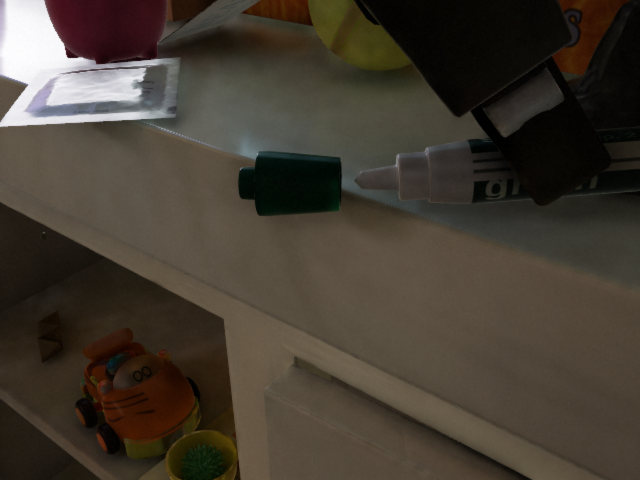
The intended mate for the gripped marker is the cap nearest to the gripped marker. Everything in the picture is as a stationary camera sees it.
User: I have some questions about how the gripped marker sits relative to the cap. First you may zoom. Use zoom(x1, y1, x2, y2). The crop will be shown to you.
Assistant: zoom(300, 90, 470, 260)
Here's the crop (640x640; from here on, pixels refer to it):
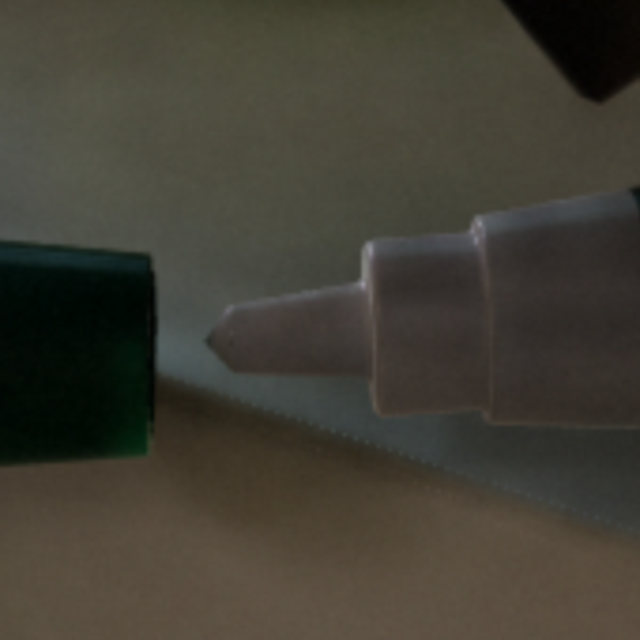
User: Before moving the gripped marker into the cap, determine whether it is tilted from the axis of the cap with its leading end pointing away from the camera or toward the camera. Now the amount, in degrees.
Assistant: Toward, 2 degrees
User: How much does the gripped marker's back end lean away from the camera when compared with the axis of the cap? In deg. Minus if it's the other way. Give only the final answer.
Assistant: +2
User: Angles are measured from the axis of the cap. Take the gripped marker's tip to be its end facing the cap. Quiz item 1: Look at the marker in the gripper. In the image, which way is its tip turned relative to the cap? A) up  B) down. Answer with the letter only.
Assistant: B
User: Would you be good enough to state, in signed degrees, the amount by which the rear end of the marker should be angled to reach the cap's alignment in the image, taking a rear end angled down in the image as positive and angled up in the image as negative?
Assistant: +5°
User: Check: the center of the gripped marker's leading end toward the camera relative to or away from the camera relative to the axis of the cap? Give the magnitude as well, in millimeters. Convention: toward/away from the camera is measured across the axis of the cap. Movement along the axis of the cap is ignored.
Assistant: Unclear from this view: somewhere between 23 mm toward and 2 mm away. I'd look again from closer, or from another side.
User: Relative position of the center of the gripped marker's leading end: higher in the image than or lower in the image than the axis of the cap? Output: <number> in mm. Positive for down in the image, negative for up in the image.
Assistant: -1
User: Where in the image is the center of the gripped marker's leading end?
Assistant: [203, 342]
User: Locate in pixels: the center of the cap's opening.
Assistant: [152, 355]
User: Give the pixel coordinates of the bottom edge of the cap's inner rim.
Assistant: [150, 444]
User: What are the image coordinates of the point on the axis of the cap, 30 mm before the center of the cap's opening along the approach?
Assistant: [559, 361]
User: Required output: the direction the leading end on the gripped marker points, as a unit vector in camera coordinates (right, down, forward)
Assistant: [-1.00, 0.07, 0.05]
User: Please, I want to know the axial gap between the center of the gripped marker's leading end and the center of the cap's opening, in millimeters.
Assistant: 4 mm
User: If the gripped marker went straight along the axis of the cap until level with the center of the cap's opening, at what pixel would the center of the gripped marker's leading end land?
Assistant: [150, 341]
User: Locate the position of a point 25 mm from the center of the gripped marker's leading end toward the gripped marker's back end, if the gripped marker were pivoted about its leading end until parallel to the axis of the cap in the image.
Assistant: [550, 346]
